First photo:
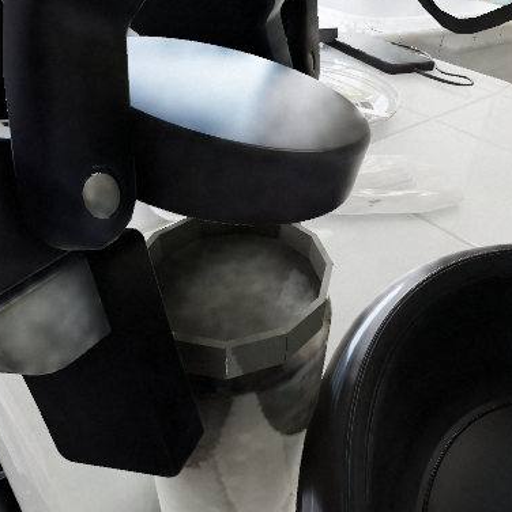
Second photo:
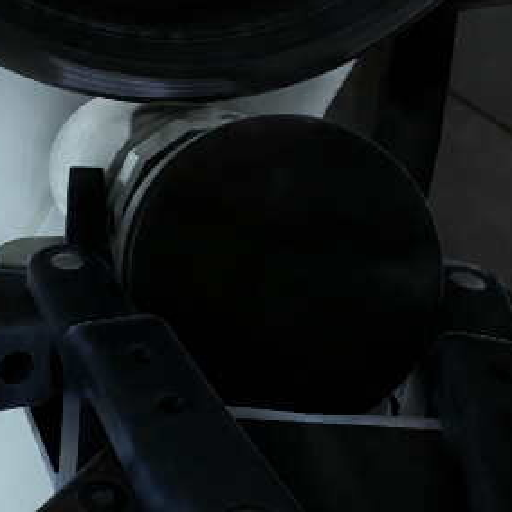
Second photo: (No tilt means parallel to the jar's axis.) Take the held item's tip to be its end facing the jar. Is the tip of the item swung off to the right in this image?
Yes.
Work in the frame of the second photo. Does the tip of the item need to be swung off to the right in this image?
No.
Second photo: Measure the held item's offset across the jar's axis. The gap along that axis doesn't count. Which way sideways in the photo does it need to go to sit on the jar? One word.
right
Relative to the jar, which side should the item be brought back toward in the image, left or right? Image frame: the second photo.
Right
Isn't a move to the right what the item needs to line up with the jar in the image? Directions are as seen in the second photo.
Yes
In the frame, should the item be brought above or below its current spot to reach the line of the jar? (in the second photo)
Above
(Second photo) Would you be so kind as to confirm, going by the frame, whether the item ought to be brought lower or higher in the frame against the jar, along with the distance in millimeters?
Higher, 2 mm
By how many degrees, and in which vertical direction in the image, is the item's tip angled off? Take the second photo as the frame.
10° down
